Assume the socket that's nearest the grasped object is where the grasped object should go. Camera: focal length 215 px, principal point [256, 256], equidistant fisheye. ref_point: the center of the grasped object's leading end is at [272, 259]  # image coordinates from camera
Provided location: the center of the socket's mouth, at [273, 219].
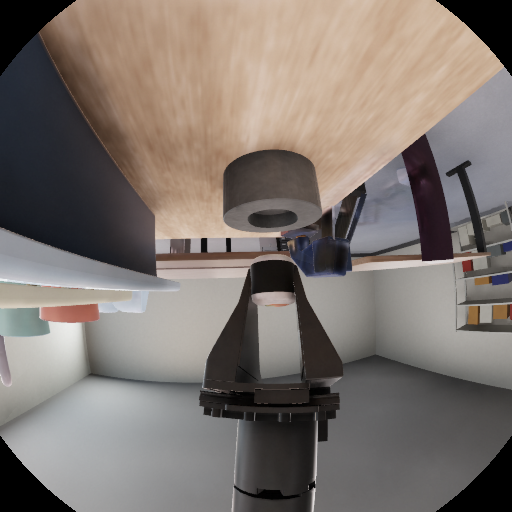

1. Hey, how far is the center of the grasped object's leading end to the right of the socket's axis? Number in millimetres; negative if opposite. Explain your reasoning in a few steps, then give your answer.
Leading end at [272, 259], socket at [273, 219]
Gap along the axis ≈ 26.9 mm
Pushed straight in, it lands at [270, 224]
Its miss has a component of 2.7 px to the left
Scale that way ≈ 1.34 px/mm
Offset = 2.7 / 1.34 = 2.0 mm
Final answer: -2.0
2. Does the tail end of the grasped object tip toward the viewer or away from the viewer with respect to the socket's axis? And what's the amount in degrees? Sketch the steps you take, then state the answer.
If it were straight, the grasped object would be seen about 82° from end-on
It's seen about 71° from end-on
Its tail end leans 82 - 71 = 11° toward the viewer, so its leading end points away from the viewer
Final answer: Toward, 11 deg
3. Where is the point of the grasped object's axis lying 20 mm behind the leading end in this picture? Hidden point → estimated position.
[273, 285]
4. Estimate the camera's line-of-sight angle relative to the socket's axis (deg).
71 deg
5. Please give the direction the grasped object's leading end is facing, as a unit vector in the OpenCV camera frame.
[-0.02, -0.94, 0.33]
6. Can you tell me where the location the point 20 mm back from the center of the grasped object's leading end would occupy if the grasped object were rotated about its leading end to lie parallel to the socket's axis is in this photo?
[274, 285]
